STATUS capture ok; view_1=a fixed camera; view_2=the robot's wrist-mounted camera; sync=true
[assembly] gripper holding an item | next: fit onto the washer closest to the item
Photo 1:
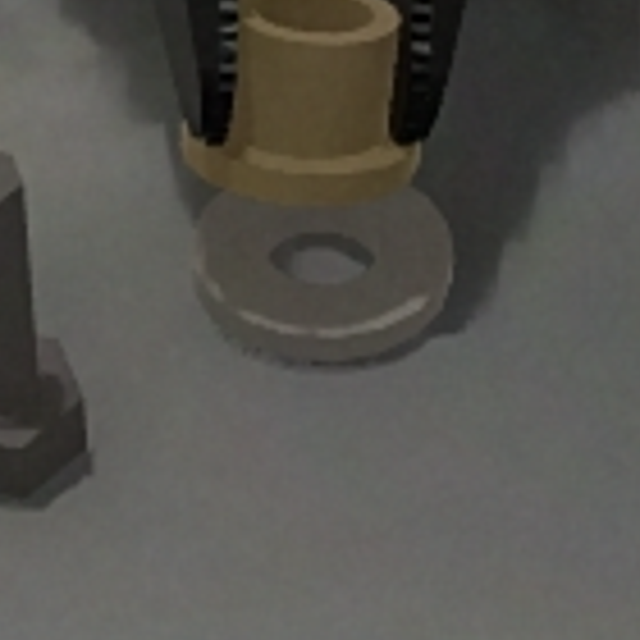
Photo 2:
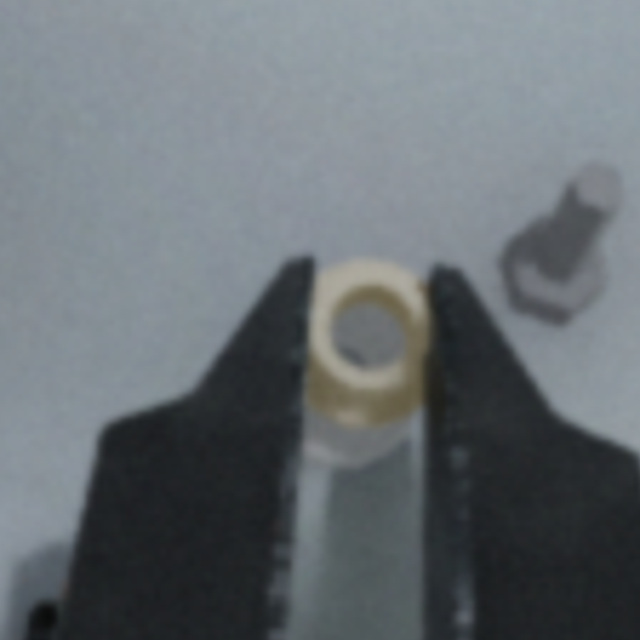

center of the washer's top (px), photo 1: (322, 244)
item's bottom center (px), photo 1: (299, 154)
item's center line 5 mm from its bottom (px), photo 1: (307, 75)
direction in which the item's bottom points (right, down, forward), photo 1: [-0.18, 0.86, 0.48]
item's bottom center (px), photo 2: (366, 344)
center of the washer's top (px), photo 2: (336, 372)
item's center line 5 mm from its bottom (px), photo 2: (368, 335)
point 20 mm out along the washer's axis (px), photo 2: (372, 274)
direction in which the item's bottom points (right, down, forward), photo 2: [-0.08, 0.36, 0.93]
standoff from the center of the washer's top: 7.0 mm
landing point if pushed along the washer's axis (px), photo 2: (353, 376)
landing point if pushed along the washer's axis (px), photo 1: (296, 244)

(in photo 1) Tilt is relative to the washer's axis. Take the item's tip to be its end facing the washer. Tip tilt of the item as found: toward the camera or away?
As found, the tip is tilted 15° toward the camera.

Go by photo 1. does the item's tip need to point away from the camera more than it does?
yes
